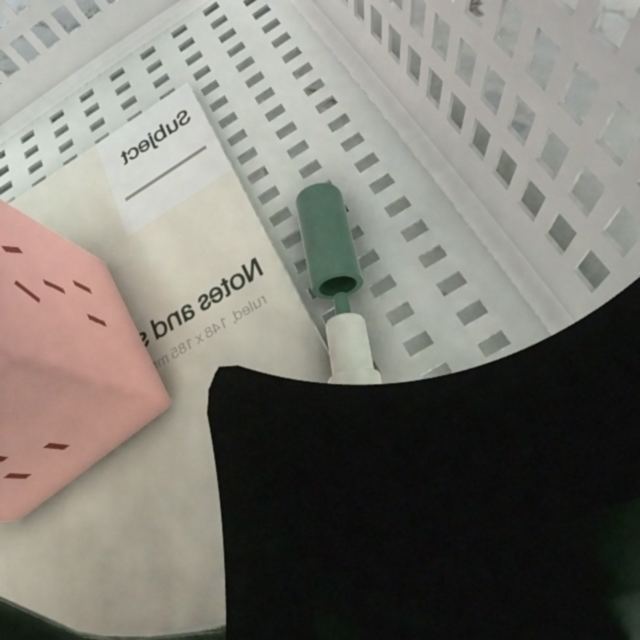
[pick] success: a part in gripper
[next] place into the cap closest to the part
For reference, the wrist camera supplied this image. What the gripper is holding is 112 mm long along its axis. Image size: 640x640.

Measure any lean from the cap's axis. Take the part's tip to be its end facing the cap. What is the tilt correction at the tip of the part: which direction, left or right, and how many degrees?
Left, 3°
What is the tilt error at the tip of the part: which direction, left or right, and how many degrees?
Right, 3°
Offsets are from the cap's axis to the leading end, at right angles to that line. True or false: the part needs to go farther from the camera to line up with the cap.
True
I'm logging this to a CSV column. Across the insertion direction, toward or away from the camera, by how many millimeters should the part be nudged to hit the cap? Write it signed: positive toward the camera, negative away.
-2.3
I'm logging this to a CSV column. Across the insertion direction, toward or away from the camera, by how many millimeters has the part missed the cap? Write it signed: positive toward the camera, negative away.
2.3
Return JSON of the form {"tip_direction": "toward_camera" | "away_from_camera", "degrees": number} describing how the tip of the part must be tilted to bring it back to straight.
{"tip_direction": "toward_camera", "degrees": 3}
